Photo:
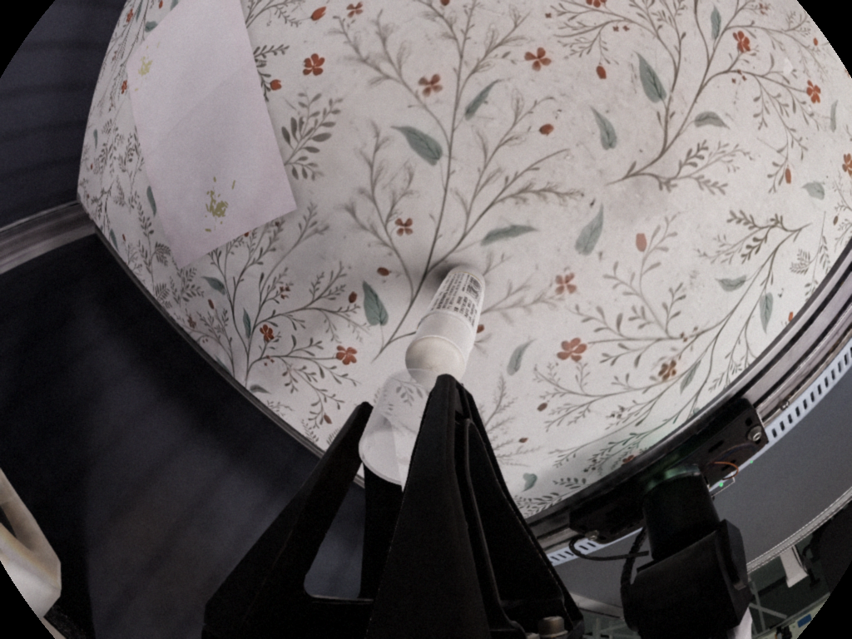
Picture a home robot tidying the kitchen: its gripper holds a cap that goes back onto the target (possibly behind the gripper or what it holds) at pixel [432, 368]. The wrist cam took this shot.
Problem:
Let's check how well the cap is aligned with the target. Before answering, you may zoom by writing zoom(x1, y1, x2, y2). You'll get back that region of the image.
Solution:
zoom(340, 300, 550, 510)
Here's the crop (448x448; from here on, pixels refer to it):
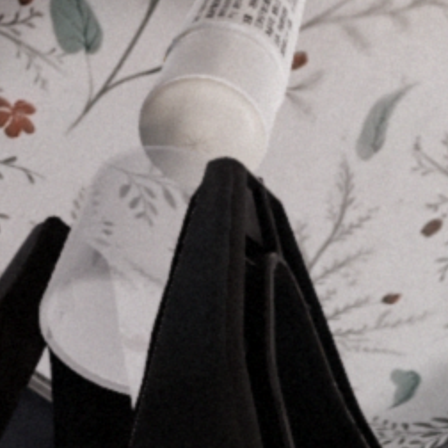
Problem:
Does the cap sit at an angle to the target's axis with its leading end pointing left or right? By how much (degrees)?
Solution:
Left, 3.6°
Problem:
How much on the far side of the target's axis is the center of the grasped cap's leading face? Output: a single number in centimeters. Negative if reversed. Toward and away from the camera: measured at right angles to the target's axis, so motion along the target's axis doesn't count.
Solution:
-0.02
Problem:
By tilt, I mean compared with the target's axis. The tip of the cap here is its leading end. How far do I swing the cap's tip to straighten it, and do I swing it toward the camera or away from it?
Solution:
1.9°, away from the camera
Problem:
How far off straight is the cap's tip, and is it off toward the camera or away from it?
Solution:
1.9°, toward the camera
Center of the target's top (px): (197, 145)
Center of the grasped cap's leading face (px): (171, 213)
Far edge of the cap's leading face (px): (150, 266)
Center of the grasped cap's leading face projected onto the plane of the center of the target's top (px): (198, 144)
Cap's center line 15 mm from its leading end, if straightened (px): (144, 282)
